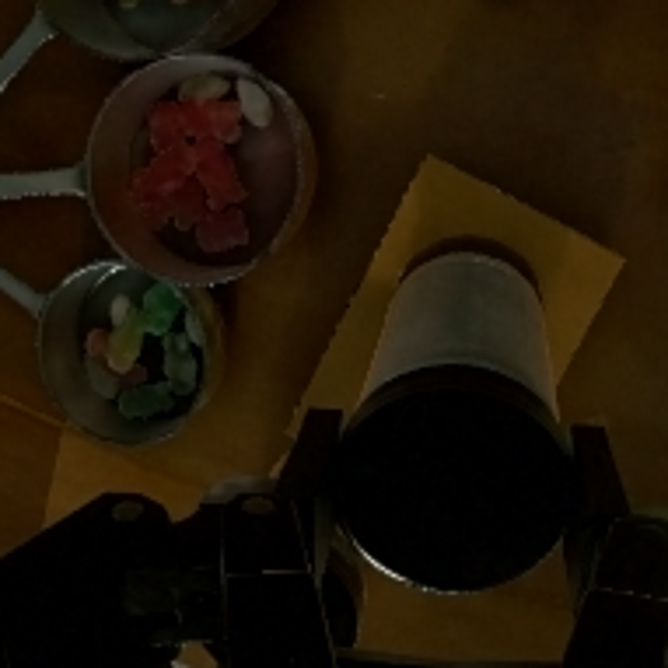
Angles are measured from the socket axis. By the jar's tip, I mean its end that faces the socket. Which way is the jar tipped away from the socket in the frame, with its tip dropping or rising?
rising

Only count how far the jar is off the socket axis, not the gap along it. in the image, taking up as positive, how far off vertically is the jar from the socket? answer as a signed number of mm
-2.4 mm

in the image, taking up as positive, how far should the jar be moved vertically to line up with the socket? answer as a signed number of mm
+2.4 mm
